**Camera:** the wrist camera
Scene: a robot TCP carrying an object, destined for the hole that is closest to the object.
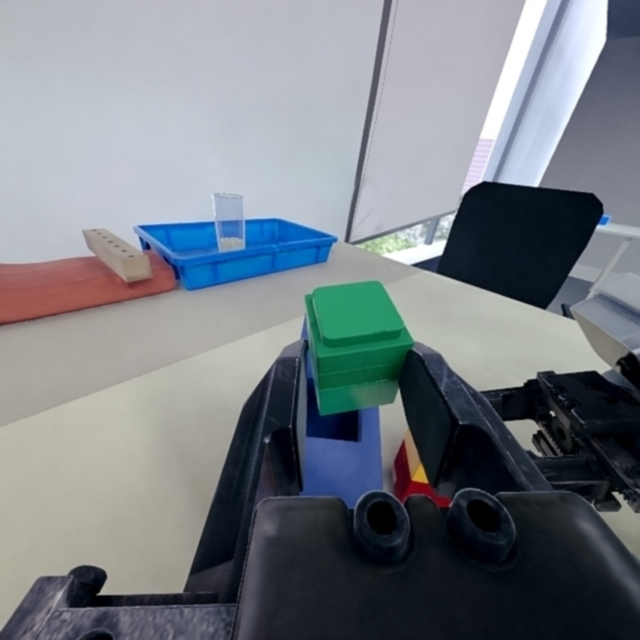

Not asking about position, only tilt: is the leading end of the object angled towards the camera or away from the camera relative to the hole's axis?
Towards
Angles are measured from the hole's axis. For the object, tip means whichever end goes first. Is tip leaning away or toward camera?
toward
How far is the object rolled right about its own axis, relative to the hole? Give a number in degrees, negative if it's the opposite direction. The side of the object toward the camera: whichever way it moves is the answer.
16
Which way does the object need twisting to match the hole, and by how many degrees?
Clockwise, 16°
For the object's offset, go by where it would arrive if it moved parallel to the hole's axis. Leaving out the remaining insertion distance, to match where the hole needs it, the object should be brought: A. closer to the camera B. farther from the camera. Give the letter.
A
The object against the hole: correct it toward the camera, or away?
toward the camera
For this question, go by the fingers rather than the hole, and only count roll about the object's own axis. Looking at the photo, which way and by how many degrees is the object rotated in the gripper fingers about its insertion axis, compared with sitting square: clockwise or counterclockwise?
counterclockwise, 9°
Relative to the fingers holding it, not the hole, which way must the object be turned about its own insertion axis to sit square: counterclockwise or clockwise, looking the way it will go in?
Clockwise
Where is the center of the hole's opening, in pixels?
(330, 407)
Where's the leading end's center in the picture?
(348, 377)
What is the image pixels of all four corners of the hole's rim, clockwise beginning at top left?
(305, 377), (362, 382), (361, 442), (295, 435)
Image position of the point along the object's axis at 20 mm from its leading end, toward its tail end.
(351, 349)
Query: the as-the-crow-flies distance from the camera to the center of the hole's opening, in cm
15.0 cm
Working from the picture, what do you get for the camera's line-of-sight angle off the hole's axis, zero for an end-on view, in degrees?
24
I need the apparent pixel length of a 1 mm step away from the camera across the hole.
1.8
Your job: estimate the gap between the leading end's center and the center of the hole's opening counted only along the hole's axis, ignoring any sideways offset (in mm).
30.6
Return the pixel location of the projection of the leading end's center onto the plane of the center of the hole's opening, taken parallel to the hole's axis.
(345, 406)
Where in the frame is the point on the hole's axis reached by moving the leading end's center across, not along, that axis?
(330, 378)
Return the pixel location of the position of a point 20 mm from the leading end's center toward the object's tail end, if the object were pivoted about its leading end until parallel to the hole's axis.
(351, 352)
